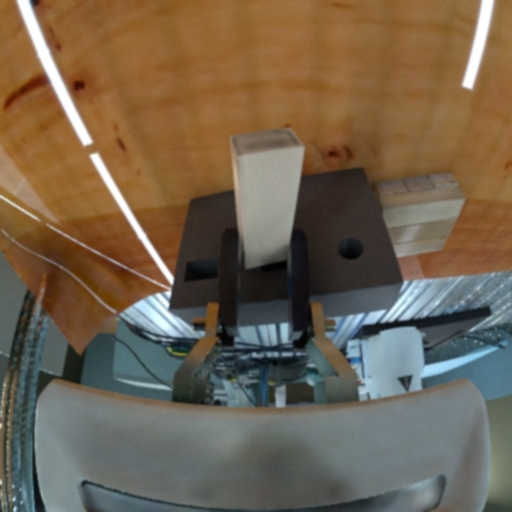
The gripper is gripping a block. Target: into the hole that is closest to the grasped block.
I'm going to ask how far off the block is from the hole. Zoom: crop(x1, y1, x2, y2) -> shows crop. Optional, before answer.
crop(130, 120, 340, 330)
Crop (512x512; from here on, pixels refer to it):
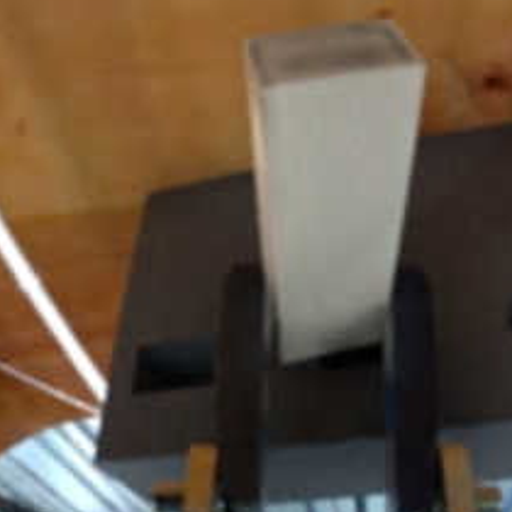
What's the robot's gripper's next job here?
Swing the block's back end 14° left and 6° farther from the camera, pivoting on its leading end. Roll it 16° clockwise, as seen from its back end. Move the block 3.8 mm right. Then slide it straight in.
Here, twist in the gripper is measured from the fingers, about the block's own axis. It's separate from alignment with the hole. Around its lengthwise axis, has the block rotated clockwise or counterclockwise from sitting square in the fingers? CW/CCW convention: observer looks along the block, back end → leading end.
Counterclockwise
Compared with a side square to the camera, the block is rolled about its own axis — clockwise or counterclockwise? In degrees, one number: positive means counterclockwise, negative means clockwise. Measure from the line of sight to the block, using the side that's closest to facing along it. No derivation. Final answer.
18
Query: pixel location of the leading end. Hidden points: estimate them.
[324, 326]
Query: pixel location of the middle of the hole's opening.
[347, 340]
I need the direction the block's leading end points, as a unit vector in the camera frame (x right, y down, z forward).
[0.00, 0.54, 0.84]
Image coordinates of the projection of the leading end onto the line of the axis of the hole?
[339, 321]
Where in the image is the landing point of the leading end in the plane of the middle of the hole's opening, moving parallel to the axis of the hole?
[332, 345]
